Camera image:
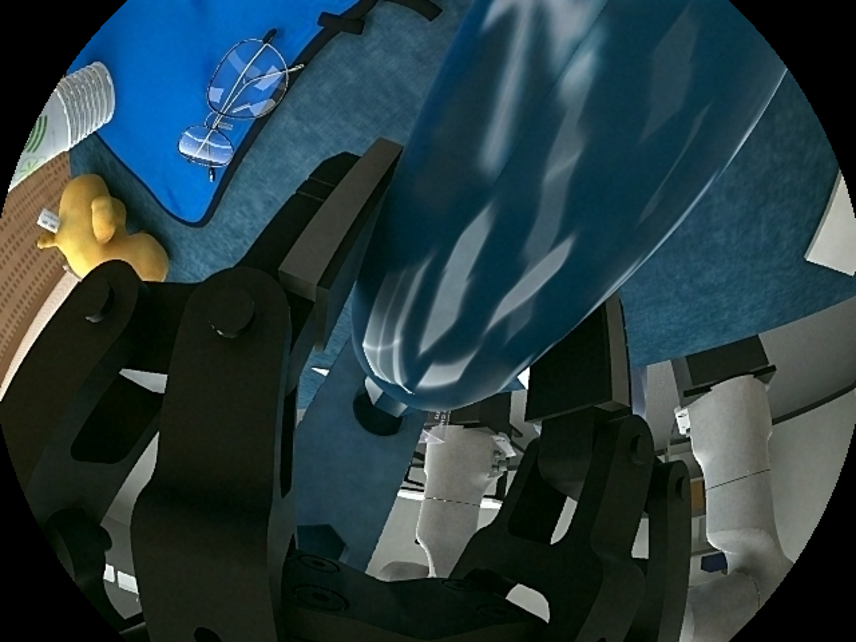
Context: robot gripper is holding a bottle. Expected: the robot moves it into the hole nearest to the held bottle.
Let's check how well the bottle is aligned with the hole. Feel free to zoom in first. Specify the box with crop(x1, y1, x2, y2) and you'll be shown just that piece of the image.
crop(240, 160, 610, 530)
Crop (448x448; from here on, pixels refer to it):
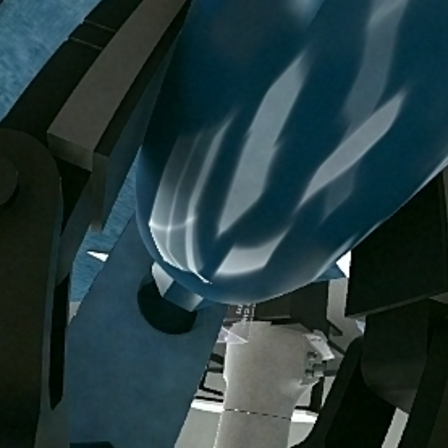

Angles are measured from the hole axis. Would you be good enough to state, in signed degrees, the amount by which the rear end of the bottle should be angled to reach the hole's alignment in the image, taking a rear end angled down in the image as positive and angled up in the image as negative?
+5.2°

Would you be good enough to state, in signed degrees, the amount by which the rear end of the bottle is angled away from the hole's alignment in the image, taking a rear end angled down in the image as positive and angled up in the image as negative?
-5.2°

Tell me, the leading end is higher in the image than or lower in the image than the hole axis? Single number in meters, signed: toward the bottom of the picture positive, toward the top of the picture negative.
-0.0033
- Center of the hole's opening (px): (174, 297)
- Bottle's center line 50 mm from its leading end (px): (275, 151)
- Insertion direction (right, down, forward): [-0.33, 0.52, 0.79]
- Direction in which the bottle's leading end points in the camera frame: [-0.37, 0.58, 0.72]
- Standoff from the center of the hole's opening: 0.0122 m
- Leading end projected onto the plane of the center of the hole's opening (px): (179, 287)
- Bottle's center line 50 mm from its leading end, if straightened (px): (265, 168)
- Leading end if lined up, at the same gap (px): (184, 285)
